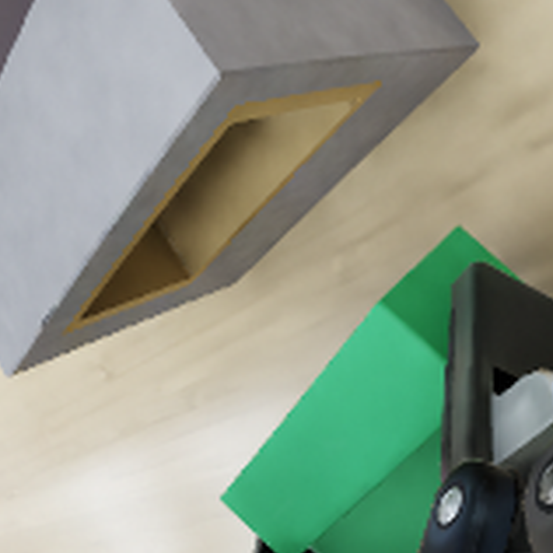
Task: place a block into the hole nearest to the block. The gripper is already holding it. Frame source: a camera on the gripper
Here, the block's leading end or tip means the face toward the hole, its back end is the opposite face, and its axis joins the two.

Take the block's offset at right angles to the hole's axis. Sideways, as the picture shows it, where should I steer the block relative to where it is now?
Further left
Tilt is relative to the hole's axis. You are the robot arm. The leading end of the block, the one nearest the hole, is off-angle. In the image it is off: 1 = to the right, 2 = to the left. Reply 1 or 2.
2
